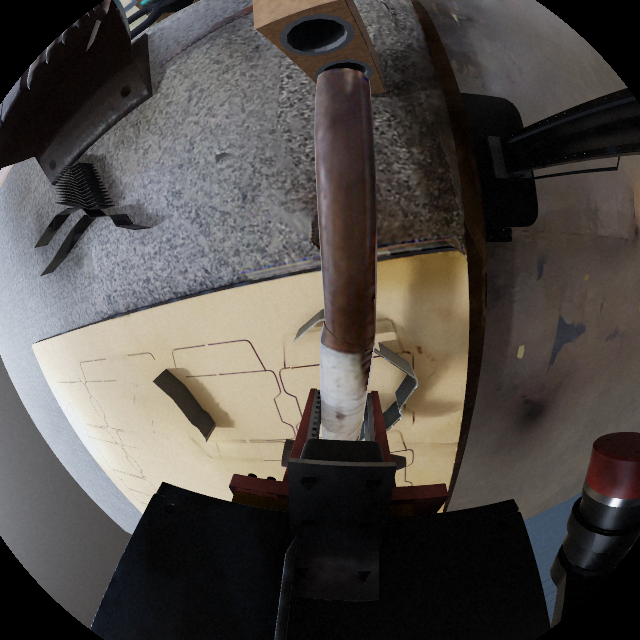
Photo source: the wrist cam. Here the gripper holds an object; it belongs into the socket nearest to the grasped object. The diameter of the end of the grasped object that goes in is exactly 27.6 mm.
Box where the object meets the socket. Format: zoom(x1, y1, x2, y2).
zoom(200, 20, 500, 320)
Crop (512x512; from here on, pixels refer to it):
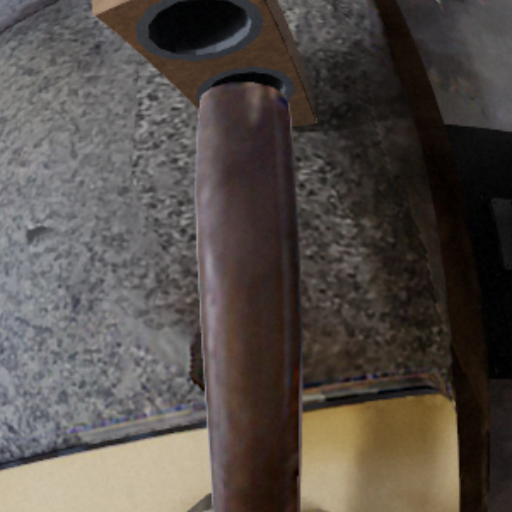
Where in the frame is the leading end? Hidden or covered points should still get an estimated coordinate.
[244, 102]
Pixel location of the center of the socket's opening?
[199, 28]
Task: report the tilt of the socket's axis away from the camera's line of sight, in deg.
49°
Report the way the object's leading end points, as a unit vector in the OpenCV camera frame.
[-0.01, -0.94, -0.34]
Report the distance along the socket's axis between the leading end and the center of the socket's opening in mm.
25.2 mm
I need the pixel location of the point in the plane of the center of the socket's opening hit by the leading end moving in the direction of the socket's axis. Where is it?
[232, 42]
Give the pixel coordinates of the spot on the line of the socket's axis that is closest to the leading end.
[210, 89]
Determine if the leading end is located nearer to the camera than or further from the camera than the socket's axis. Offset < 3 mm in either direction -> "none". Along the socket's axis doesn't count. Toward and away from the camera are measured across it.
further
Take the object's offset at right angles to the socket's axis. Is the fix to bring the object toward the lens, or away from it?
Toward the lens, 10.1 mm.
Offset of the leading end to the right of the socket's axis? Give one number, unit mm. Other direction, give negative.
8.5
